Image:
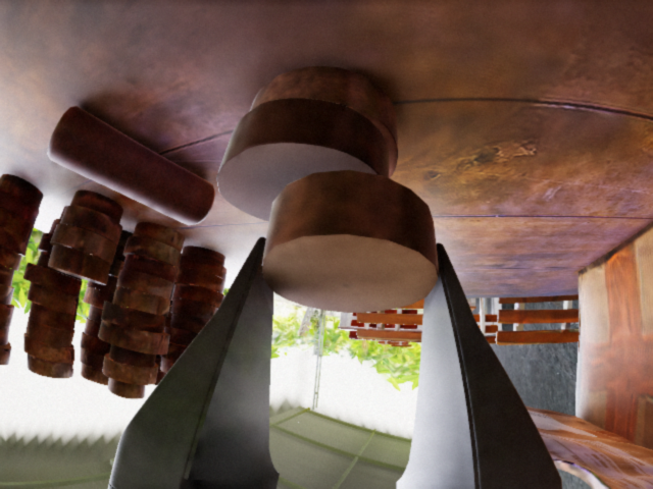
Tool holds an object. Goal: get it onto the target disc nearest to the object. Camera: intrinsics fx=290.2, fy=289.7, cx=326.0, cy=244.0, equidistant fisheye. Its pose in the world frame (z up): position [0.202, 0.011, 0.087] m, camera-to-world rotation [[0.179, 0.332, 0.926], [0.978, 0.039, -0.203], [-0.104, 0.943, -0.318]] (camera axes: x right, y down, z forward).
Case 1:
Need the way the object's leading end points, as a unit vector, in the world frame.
[0.17, -0.05, -0.98]
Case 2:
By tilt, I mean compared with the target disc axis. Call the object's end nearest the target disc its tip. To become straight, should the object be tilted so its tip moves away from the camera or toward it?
It should be tilted so its tip moves toward the camera.
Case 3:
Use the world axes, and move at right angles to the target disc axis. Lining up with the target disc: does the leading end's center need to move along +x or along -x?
+x
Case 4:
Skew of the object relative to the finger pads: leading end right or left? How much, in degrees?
0°
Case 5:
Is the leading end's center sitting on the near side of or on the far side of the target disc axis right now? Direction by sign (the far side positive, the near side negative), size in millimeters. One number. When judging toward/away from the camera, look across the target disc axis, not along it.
-9.8
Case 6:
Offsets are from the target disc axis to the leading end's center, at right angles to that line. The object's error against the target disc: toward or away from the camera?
Toward
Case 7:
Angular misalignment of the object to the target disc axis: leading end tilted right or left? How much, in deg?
1° left
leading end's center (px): (350, 230)
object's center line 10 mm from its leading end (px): (349, 259)
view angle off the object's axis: 58°
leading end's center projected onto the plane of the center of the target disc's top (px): (353, 192)
